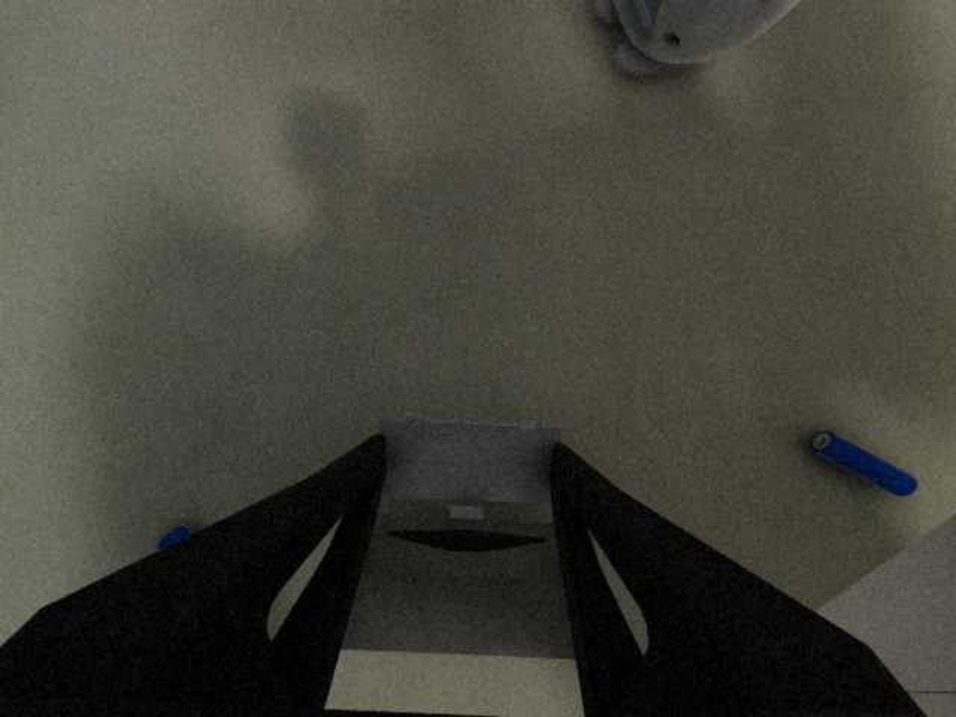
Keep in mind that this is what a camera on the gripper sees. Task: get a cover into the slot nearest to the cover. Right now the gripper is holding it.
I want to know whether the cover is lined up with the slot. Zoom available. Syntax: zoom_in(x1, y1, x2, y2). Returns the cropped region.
zoom_in(230, 337, 610, 717)
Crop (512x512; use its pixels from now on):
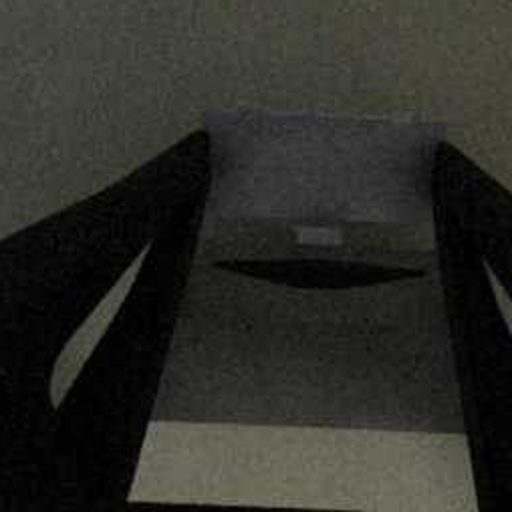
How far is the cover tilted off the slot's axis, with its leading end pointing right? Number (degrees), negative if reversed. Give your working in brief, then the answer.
Leading end at (319, 237)
30 mm back along its center line: (322, 140)
If it were straight, that would be at (324, 134)
The difference has a component of 1.0 px left
At about 4.17 px/mm, that's 1.0 / 4.17 = 0.2 mm
Its back end leans asin(0.2 / 30) = 0° that way
So: 0
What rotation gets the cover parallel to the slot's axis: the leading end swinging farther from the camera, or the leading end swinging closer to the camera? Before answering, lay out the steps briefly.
Leading end at (319, 237)
30 mm back along its center line: (322, 140)
If it were straight, that would be at (324, 134)
The difference has a component of 5.7 px closer to the camera
At about 2.09 px/mm, that's 5.7 / 2.09 = 2.7 mm
Its back end leans asin(2.7 / 30) = 5° that way, so its leading end points farther from the camera
So: closer
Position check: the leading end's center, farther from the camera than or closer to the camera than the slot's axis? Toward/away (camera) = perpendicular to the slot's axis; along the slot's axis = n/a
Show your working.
Leading end at (319, 237), slot at (318, 273)
Gap along the axis ≈ 21.3 mm
Pushed straight in, it lands at (316, 302)
Its miss has a component of 29.0 px closer to the camera
Scale that way ≈ 2.86 px/mm
Offset = 29.0 / 2.86 = 10.1 mm
So: closer
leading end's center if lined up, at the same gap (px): (321, 212)
